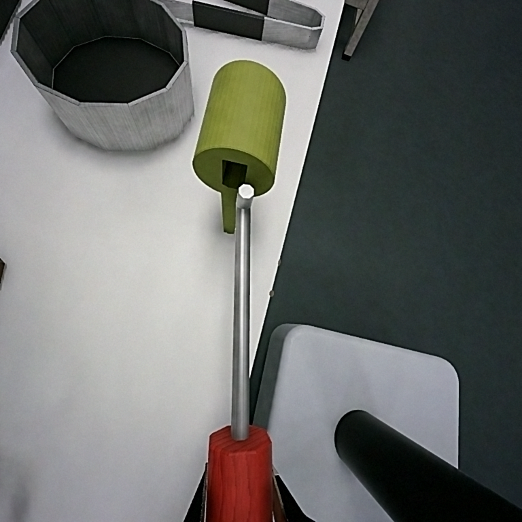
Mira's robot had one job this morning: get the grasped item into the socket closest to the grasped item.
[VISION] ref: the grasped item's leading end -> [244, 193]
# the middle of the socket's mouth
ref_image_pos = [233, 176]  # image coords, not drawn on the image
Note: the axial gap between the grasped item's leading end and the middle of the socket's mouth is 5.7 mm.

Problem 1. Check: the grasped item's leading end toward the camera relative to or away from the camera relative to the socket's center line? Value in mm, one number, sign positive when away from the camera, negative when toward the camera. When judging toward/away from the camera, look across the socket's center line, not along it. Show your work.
Leading end at [244, 193], socket at [233, 176]
Gap along the axis ≈ 5.7 mm
Pushed straight in, it lands at [246, 183]
Its miss has a component of 3.8 px away from the camera
Scale that way ≈ 1.17 px/mm
Offset = 3.8 / 1.17 = 3.2 mm
Final answer: 3.2
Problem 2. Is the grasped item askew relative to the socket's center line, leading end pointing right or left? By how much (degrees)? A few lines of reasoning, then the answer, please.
Leading end at [244, 193]
50 mm back along its center line: [243, 299]
If it were straight, that would be at [225, 297]
The difference has a component of 17.4 px right
At about 2.34 px/mm, that's 17.4 / 2.34 = 7.4 mm
Its tail end leans asin(7.4 / 50) = 9° that way, so its leading end points left
Final answer: Left, 9°
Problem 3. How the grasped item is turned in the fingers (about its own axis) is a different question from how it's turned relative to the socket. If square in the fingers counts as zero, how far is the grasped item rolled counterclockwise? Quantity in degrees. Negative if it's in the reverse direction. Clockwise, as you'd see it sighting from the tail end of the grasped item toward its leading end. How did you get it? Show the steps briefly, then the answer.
Across its leading end, its midline runs from [237, 193] to [251, 194]
Square in the fingers, that would run from [237, 193] to [251, 194]
So it's rolled about 0°
Final answer: 0
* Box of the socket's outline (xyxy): [222, 159, 247, 189]
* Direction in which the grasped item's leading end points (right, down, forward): [0.00, -0.97, 0.24]
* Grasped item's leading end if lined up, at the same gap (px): [231, 187]
